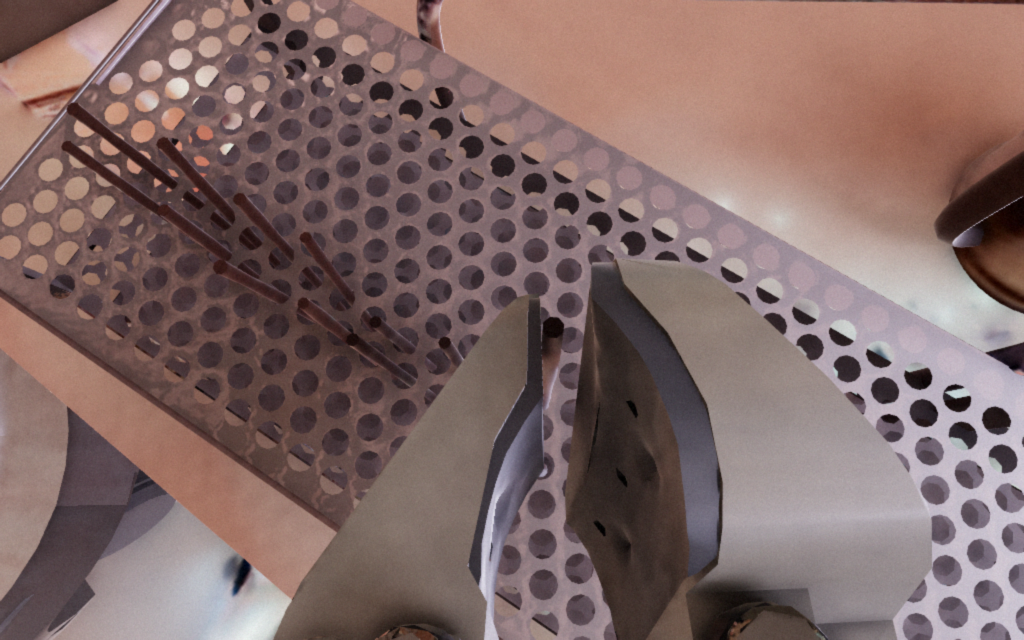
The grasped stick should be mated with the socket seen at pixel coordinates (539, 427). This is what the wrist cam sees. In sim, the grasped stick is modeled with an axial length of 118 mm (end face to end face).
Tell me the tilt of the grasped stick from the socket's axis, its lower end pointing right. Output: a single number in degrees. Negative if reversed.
-0.3
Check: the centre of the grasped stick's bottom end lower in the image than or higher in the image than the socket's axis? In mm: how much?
6.2 mm higher
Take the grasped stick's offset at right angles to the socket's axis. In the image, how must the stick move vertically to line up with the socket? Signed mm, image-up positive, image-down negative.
-6.2 mm
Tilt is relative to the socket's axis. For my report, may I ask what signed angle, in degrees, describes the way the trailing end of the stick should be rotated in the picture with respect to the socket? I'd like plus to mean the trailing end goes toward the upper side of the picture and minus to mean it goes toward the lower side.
+1.6°
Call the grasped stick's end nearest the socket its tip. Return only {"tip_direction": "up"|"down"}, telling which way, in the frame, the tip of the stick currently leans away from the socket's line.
{"tip_direction": "up"}
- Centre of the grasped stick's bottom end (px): [543, 404]
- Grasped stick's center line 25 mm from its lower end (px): [544, 396]
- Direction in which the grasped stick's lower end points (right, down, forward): [0.03, 0.20, 0.98]
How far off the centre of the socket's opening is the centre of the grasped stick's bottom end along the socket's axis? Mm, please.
Hard to tell from nearly end-on: roughly 0 to 11 mm. A look from the side would settle it.
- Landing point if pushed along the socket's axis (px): [543, 406]
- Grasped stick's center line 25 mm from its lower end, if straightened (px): [543, 394]
